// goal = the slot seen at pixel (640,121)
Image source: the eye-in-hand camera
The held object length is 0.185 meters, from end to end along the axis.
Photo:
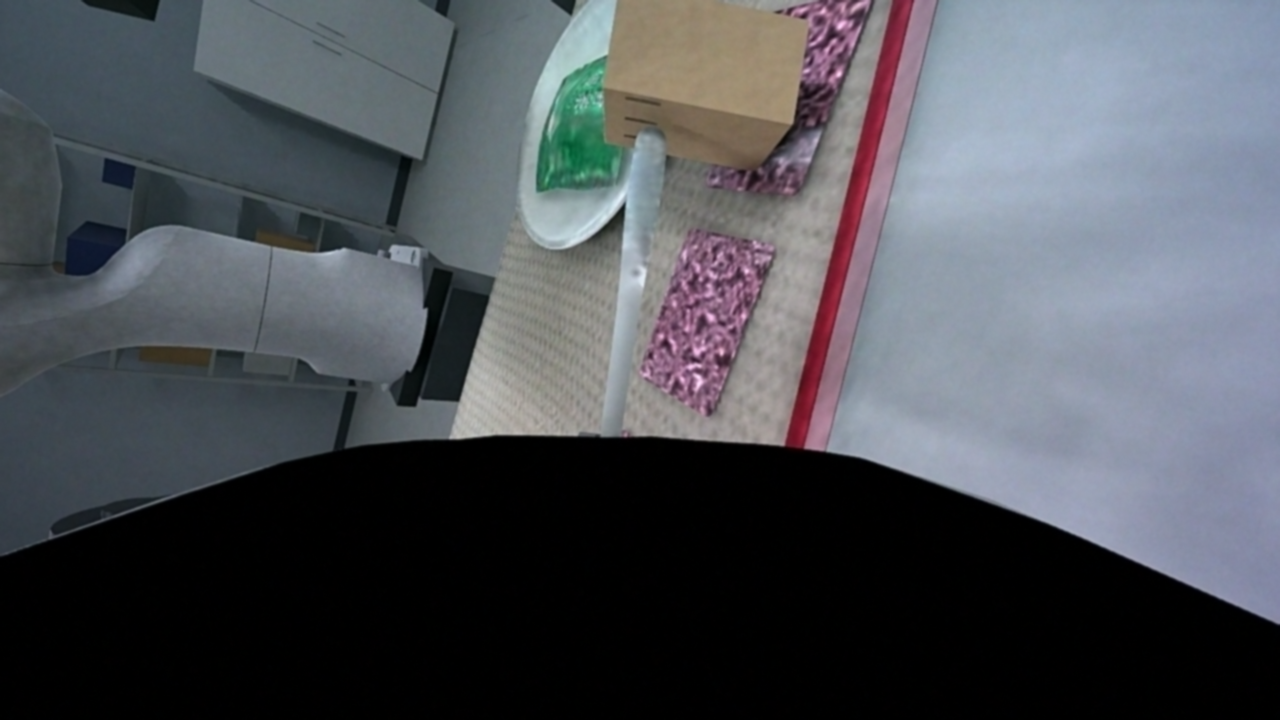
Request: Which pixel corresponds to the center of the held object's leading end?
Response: (653, 127)
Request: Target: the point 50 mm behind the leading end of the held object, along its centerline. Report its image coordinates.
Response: (638, 232)
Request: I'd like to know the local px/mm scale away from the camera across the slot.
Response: 1.2
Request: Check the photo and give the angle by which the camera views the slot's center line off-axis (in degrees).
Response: 62.8°
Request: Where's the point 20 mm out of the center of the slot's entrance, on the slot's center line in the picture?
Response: (633, 167)
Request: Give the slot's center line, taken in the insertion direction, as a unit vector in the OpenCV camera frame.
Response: [0.16, -0.99, 0.00]
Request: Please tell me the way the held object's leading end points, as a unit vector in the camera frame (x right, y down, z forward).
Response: [0.12, -0.94, 0.33]
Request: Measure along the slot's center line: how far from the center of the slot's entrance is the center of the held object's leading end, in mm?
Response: 5.7 mm
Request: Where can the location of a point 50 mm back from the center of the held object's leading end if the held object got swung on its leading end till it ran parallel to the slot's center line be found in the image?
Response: (633, 249)
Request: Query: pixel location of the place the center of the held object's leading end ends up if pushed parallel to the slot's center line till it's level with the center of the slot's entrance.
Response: (655, 113)
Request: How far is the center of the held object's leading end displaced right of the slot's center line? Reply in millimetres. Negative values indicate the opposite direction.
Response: +5.6
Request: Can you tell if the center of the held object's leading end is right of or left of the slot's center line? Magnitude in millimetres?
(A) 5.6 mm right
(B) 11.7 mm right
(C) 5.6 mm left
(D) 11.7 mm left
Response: A
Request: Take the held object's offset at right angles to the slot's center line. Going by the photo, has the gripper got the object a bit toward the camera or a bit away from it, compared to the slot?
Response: A bit toward the camera, 8.3 mm.
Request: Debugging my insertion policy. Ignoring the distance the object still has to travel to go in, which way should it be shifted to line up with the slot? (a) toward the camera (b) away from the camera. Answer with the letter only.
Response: b
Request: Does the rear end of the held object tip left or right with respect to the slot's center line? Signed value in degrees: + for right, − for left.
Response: +0.8
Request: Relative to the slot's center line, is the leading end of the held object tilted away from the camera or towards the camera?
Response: Away
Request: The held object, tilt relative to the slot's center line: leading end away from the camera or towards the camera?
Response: Away
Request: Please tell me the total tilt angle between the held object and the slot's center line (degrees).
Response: 19.0°
